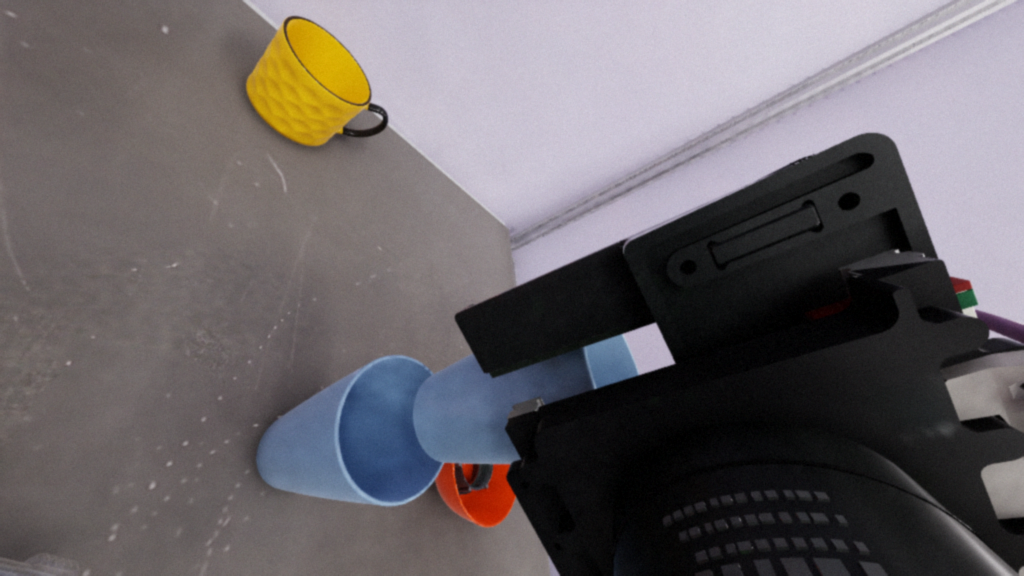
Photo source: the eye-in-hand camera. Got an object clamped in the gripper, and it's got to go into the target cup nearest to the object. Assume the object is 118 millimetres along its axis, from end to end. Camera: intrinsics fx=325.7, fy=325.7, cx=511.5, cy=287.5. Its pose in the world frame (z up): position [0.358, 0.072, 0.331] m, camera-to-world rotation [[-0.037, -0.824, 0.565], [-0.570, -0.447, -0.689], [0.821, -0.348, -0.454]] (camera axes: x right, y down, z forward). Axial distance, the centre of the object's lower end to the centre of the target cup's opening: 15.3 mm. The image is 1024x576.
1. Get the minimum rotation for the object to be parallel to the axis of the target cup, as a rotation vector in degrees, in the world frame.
[1, 0, 0]
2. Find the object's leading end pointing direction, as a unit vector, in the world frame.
[-0.01, -0.02, -1.00]
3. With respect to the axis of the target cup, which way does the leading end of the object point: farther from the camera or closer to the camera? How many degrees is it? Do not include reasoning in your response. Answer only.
farther, 1°
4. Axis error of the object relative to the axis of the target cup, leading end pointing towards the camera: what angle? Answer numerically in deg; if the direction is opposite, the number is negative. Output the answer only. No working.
-1
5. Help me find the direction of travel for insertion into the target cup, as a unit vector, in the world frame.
[0.00, 0.00, -1.00]
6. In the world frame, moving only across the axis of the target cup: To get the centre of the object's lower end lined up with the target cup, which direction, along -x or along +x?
-x
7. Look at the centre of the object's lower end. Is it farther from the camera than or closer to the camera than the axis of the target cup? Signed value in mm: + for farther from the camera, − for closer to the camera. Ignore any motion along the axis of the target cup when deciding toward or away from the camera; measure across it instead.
22
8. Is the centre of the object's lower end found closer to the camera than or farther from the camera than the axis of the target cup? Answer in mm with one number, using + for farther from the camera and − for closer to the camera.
22
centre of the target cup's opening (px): (403, 423)
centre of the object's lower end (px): (446, 415)
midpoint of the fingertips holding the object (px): (600, 366)
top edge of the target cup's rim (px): (396, 357)
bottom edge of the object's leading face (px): (453, 461)
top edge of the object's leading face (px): (439, 372)
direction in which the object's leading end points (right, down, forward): [-0.81, 0.36, 0.47]
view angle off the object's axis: 45°
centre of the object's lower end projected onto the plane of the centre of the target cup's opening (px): (429, 419)
